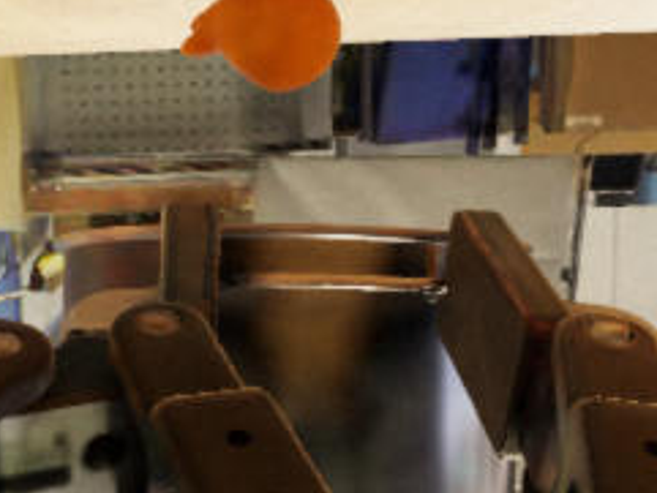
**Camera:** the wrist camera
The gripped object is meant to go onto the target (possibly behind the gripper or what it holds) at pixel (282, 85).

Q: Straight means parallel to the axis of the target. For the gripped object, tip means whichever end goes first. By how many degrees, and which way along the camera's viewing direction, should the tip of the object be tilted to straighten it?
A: 11° toward the camera
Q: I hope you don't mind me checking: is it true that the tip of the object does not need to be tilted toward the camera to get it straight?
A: No
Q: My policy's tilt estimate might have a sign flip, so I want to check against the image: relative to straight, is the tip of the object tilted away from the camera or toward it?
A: The tip is tilted away from the camera.
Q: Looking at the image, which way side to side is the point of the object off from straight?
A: Right
